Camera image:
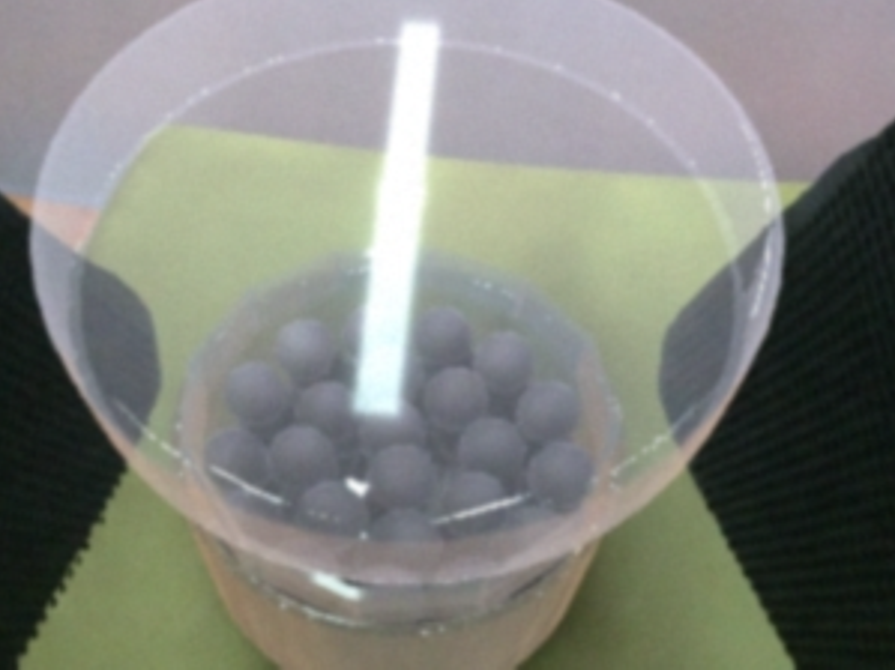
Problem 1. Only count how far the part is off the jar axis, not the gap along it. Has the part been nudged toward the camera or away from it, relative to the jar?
Toward it
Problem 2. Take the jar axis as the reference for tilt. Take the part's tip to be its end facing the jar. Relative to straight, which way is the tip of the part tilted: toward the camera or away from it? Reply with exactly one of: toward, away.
away
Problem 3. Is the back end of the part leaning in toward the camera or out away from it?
toward
